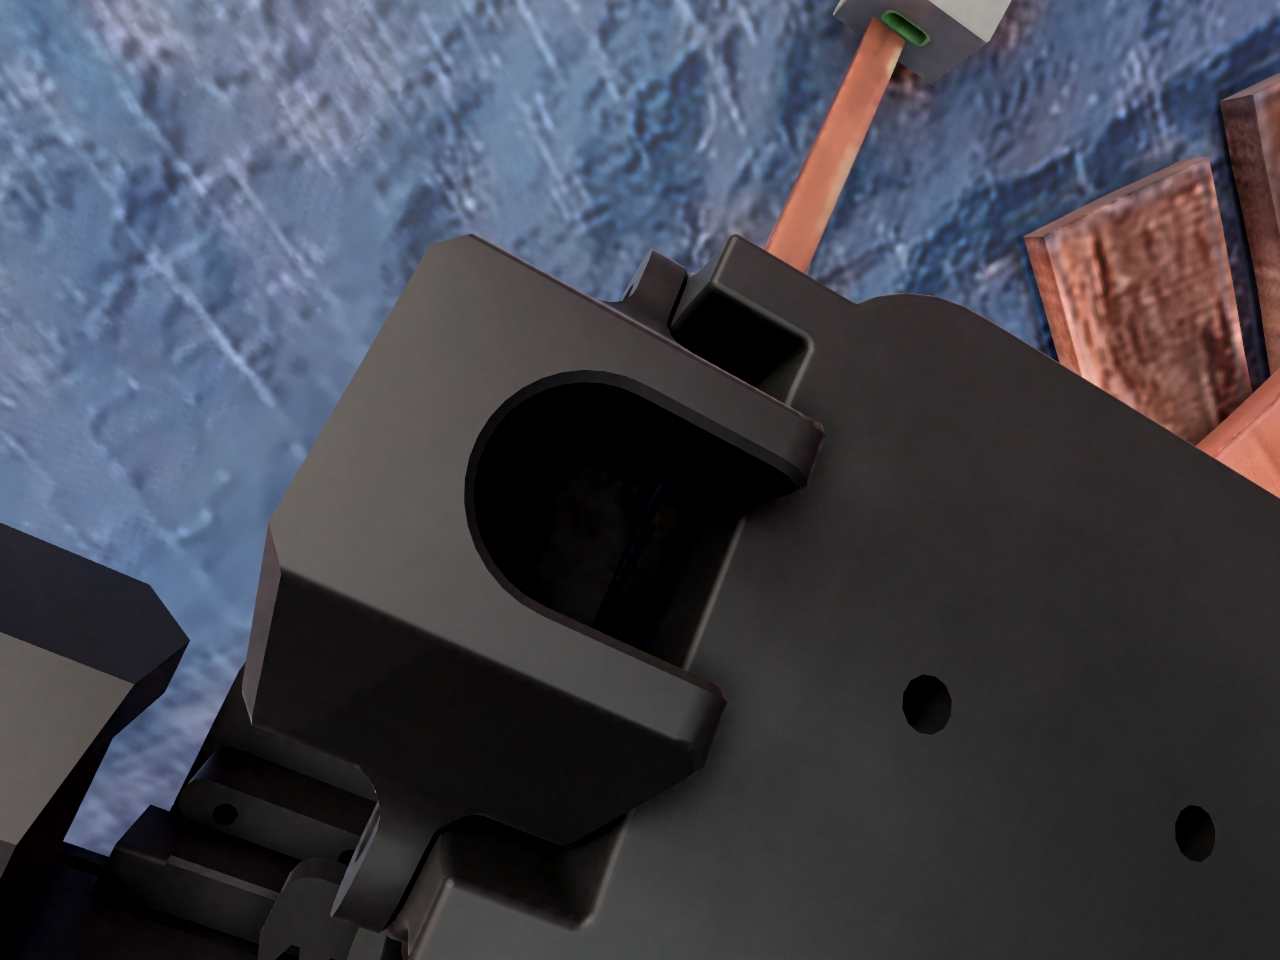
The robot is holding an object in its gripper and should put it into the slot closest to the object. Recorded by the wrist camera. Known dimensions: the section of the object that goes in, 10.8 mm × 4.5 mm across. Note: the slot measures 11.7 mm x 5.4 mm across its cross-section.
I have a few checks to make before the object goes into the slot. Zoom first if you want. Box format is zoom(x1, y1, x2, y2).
zoom(780, 0, 980, 200)
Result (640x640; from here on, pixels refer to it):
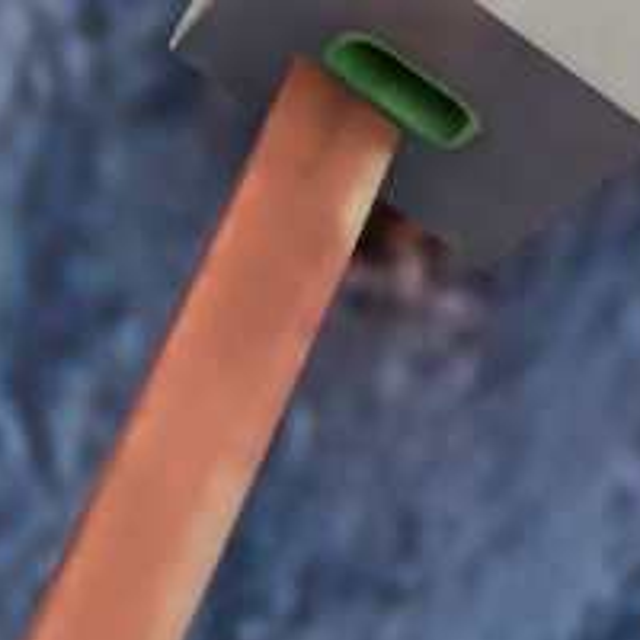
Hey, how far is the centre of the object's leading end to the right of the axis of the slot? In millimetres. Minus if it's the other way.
-3
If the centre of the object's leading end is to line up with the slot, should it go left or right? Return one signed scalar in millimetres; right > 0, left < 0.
+3
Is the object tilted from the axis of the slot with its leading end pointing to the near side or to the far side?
Far side
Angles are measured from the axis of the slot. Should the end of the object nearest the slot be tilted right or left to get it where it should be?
right
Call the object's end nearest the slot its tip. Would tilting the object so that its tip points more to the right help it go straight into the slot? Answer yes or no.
yes
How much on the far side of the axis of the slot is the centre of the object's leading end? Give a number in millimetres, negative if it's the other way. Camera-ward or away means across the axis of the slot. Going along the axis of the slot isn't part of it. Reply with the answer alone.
0
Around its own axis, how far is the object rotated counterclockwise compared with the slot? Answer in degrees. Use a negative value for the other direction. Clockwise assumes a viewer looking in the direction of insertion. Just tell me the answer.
-2
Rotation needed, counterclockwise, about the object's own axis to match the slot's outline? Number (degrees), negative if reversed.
+2
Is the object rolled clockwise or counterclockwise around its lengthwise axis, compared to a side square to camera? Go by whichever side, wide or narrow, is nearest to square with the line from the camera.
Clockwise
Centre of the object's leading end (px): (349, 94)
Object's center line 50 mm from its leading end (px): (114, 597)
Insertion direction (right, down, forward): [0.47, -0.88, -0.03]
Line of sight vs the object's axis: 43°
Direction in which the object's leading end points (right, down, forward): [0.42, -0.88, 0.22]
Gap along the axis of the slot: 2 mm
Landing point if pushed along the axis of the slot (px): (363, 67)
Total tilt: 14°
